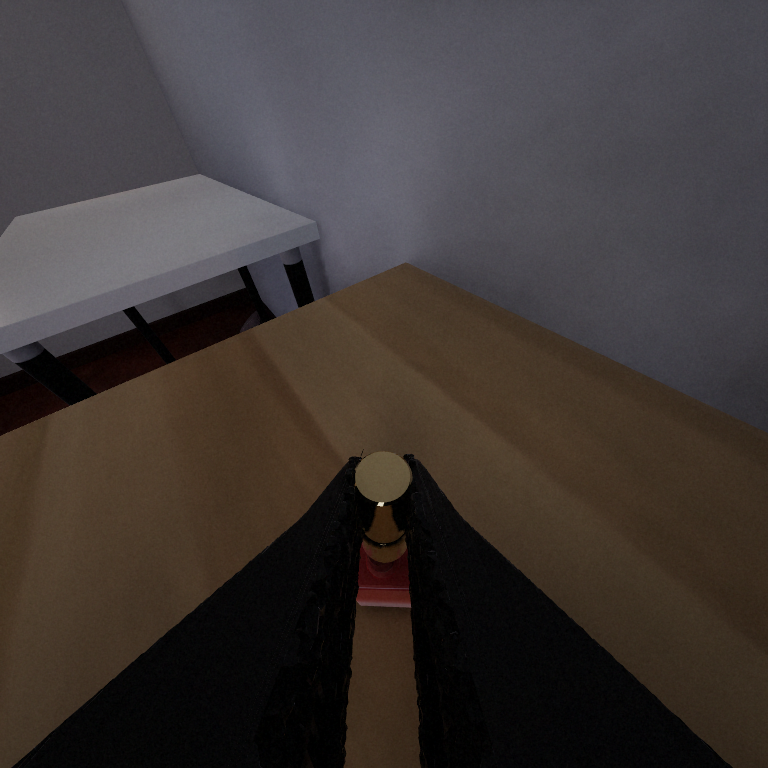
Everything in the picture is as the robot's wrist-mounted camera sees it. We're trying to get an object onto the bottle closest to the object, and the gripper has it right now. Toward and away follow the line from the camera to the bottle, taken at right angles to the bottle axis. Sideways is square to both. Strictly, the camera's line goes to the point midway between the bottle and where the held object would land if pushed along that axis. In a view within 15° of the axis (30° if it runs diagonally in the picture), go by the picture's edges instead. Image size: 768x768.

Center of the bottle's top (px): (380, 551)
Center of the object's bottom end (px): (385, 535)
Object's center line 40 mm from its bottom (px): (382, 482)
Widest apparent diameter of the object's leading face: 52 px
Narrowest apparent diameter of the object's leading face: 48 px
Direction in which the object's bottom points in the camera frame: [0.02, 0.70, 0.71]
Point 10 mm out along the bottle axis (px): (376, 543)
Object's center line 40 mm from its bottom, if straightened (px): (369, 482)
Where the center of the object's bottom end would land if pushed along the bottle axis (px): (390, 551)
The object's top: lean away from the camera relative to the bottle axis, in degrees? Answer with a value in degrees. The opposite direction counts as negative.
-1.9
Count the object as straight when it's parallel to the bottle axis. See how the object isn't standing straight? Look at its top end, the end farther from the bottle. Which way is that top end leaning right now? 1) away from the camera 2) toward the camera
2
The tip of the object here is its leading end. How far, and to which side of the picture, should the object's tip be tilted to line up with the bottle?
4.9° to the right
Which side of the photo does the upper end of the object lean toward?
The right.
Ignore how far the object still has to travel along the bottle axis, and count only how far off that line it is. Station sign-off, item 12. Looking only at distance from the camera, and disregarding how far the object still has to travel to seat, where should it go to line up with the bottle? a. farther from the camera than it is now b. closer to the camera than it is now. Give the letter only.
a
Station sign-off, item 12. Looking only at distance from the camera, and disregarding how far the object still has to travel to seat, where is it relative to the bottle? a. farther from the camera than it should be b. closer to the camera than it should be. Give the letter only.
b
